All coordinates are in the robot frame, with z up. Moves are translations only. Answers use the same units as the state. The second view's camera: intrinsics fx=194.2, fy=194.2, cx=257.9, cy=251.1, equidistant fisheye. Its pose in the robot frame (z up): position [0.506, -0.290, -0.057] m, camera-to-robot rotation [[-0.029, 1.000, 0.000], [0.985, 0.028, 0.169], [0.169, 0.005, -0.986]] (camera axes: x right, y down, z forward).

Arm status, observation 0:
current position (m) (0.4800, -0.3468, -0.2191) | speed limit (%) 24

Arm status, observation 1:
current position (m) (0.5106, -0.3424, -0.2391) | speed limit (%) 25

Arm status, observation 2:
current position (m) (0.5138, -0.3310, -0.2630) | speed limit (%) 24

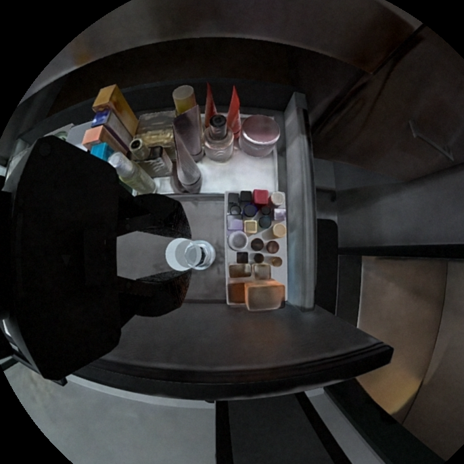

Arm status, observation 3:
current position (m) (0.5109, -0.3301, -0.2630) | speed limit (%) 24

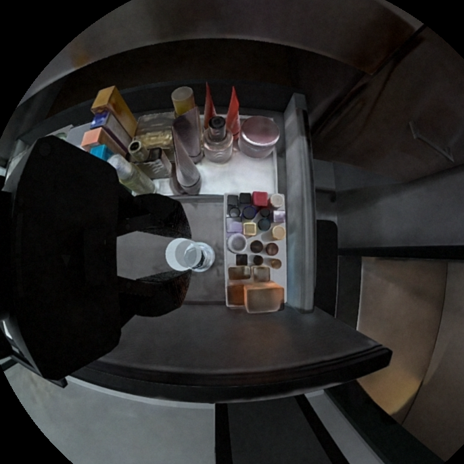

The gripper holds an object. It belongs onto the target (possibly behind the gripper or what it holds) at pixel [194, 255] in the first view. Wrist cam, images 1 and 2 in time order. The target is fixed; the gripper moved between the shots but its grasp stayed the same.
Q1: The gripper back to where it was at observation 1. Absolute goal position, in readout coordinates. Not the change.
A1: (0.5106, -0.3424, -0.2391)

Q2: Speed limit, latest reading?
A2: 24%
